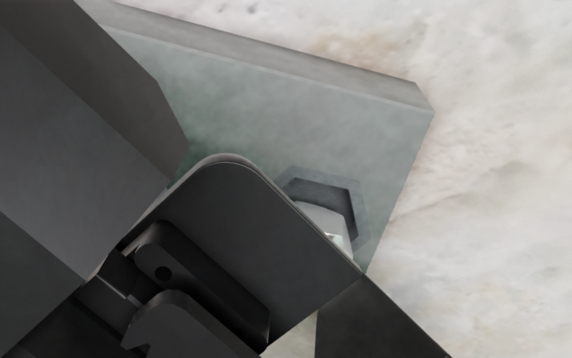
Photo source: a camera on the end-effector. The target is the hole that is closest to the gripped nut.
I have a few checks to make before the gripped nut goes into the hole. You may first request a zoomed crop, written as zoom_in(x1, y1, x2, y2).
zoom_in(200, 110, 420, 330)
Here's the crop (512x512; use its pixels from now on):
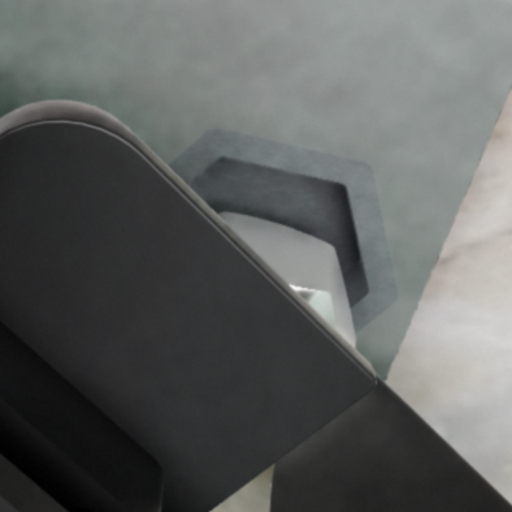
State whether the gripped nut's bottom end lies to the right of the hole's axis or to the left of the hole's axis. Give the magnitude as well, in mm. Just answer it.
0 mm
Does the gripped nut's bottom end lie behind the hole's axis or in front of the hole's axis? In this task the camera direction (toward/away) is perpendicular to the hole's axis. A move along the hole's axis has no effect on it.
behind
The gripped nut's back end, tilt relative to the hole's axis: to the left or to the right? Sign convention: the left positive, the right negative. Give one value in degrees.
9.9
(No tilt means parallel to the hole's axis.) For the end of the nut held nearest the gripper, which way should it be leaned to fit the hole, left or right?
right
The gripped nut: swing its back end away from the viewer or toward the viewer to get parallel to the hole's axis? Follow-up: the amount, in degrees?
away, 1.5°
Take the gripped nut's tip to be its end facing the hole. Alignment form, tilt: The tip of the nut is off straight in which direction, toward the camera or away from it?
The tip is off straight by 1.5° away from the camera.
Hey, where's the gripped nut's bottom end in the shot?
(250, 300)
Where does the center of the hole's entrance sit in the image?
(249, 266)
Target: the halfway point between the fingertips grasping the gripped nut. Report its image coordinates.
(267, 313)
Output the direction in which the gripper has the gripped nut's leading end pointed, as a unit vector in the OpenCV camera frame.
[0.13, -0.48, 0.87]
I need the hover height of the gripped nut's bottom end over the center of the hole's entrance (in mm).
4 mm
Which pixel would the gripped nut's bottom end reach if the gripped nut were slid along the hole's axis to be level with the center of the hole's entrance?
(247, 283)
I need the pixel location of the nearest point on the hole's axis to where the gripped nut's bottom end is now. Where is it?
(251, 283)
